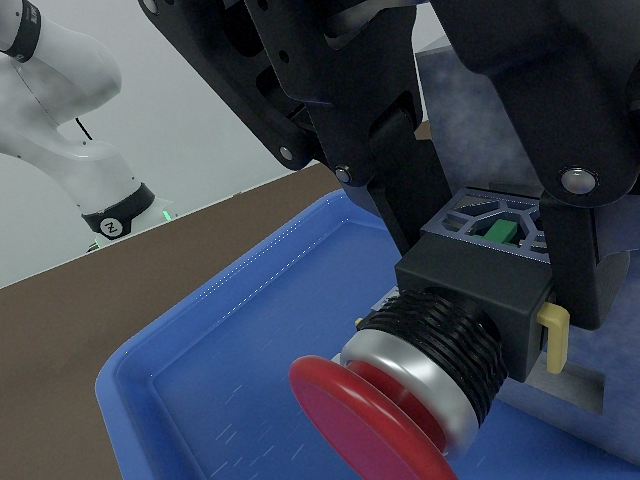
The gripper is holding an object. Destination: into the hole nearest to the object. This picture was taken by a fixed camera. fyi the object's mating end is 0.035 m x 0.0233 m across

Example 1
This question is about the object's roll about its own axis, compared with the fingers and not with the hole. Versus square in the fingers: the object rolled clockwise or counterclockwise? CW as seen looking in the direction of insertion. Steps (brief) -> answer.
Across its leading end, its midline runs from (467, 214) to (600, 242)
Square in the fingers, that would run from (468, 220) to (601, 235)
So it's rolled about 8° clockwise
So: clockwise
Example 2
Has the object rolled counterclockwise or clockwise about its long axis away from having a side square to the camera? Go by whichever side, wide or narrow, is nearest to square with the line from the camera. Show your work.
Across its leading end, its midline runs from (467, 214) to (600, 242)
Square to the camera, that would run from (471, 196) to (589, 262)
So it's rolled about 24° counterclockwise
So: counterclockwise
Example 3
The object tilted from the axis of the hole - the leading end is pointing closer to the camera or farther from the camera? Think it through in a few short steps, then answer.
Leading end at (526, 227)
50 mm back along its center line: (434, 350)
If it were straight, that would be at (433, 353)
The difference has a component of 2.8 px closer to the camera
At about 2.08 px/mm, that's 2.8 / 2.08 = 1.3 mm
Its tail end leans asin(1.3 / 50) = 1° that way, so its leading end points farther from the camera
So: farther
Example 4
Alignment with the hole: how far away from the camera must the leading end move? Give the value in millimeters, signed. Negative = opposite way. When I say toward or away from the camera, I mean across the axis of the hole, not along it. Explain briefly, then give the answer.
Leading end at (526, 227), hole at (534, 221)
Gap along the axis ≈ 0.5 mm
Pushed straight in, it lands at (527, 226)
Its miss has a component of 7.5 px farther from the camera
Scale that way ≈ 2.83 px/mm
Offset = 7.5 / 2.83 = 2.7 mm
So: -2.7
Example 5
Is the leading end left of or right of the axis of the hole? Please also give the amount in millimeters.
left, 0.6 mm
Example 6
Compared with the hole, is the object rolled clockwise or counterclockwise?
clockwise
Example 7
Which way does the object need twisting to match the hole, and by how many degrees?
Counterclockwise, 6°
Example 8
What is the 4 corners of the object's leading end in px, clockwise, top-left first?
(466, 184), (608, 206), (594, 274), (469, 241)
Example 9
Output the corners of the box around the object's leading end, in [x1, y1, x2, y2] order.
[466, 184, 608, 274]
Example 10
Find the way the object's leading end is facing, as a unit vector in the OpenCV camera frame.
[0.67, -0.56, 0.49]
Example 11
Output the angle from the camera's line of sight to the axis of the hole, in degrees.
40°
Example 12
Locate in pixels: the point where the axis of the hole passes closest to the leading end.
(533, 222)
